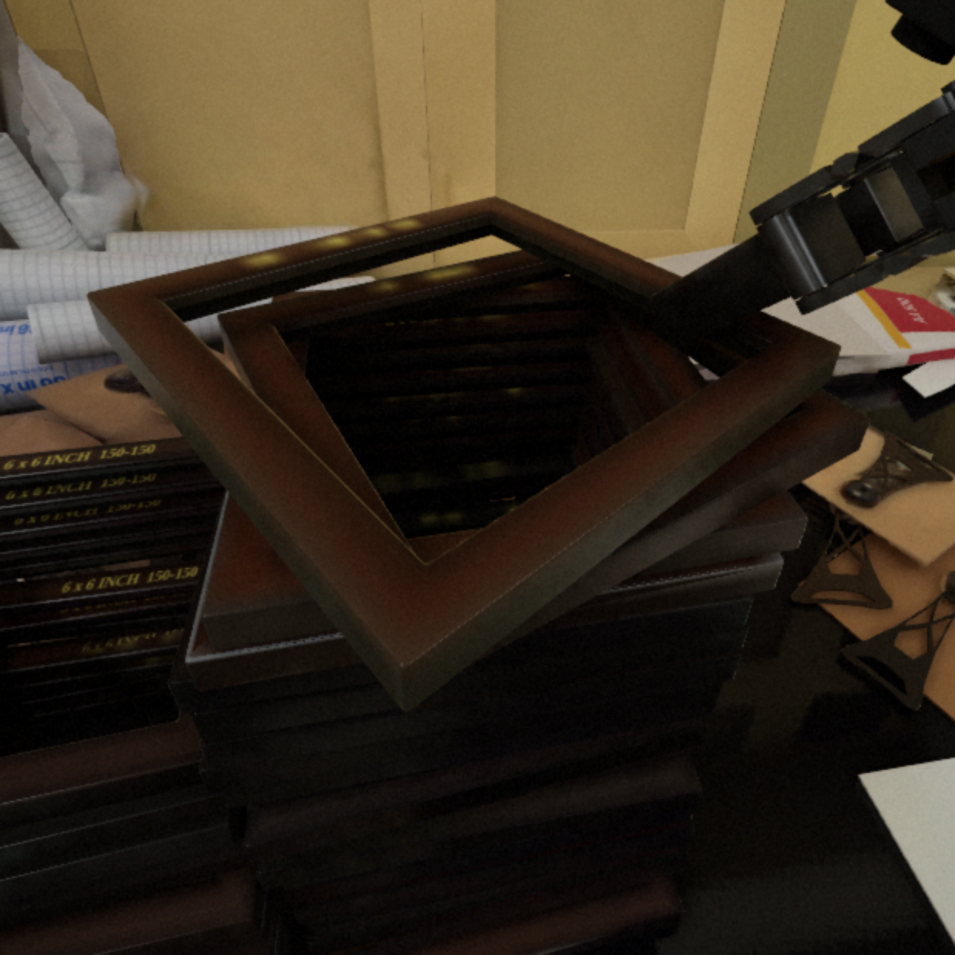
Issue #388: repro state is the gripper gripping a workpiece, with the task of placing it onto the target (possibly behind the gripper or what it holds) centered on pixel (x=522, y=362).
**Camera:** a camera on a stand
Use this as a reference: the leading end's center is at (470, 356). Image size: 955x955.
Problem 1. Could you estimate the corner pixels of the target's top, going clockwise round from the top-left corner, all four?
(214, 313), (575, 236), (873, 417), (392, 671)
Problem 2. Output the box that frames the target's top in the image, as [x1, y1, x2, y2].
[214, 236, 873, 671]
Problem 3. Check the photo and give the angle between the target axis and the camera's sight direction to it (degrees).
57 degrees
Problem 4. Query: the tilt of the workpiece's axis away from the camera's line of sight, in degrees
58 degrees
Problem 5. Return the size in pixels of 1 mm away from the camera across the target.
1.5
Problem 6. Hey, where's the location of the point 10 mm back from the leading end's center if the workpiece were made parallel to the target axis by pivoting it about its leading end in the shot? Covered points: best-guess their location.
(470, 331)
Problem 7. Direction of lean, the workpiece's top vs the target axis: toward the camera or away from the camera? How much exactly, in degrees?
0 degrees
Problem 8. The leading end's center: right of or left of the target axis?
left
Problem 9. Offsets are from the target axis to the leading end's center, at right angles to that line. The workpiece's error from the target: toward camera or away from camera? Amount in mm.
Toward camera, 13.1 mm.
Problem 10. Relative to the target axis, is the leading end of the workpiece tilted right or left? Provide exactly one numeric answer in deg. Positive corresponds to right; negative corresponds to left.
-1
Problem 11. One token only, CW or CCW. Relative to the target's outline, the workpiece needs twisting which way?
CW
